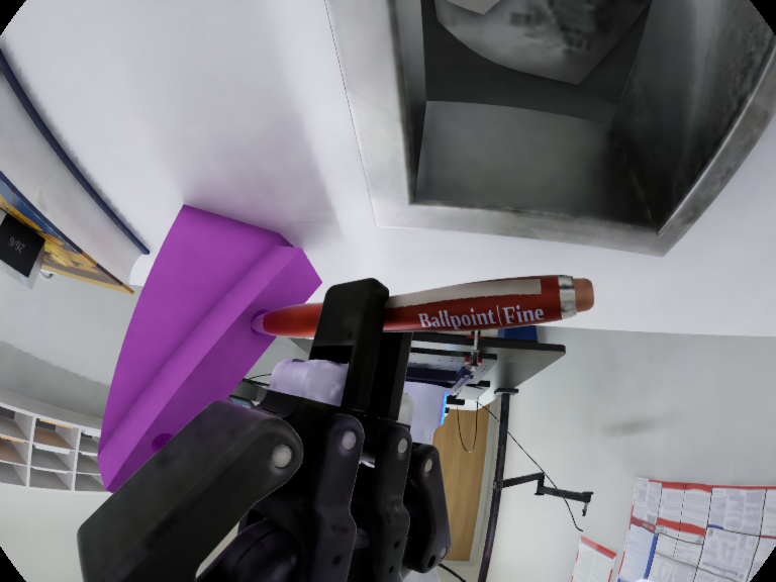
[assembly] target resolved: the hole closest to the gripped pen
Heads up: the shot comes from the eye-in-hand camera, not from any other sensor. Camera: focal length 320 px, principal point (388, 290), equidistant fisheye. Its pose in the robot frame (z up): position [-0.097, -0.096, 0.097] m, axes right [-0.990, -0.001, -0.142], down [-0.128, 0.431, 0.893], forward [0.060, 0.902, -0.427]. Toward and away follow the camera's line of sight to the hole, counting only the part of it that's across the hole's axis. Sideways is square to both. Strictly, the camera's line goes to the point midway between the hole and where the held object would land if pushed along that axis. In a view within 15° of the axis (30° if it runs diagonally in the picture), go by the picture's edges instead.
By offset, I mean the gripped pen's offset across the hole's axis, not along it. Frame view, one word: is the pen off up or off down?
down
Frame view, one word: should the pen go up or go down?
up
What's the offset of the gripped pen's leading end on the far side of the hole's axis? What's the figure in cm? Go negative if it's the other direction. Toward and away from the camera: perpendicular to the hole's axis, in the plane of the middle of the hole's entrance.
-0.6
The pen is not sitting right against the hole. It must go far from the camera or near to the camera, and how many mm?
Far from the camera, by 6 mm.
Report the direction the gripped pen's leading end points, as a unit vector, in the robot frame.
[0.83, 0.55, -0.03]
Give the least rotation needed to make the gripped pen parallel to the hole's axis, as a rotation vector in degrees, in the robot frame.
[-8, 12, -4]
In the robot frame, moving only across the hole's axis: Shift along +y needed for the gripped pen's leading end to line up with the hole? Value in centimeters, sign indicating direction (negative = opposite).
0.5
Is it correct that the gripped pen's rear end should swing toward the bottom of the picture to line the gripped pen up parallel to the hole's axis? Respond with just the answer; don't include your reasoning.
yes
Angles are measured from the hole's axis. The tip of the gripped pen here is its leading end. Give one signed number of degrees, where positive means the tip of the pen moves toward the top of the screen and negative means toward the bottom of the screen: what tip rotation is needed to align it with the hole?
14
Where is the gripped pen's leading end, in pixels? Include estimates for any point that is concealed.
(253, 324)
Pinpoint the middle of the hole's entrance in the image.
(262, 323)
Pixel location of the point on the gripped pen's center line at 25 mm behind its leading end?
(285, 322)
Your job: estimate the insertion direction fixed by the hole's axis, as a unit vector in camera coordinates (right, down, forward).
[-0.80, -0.15, 0.59]
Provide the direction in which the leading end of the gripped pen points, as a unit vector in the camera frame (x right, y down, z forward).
[-0.82, 0.11, 0.56]
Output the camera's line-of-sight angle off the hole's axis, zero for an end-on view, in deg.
34
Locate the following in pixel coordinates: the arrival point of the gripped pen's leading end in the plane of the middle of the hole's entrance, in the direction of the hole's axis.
(251, 323)
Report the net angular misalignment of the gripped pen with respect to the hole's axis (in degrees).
15
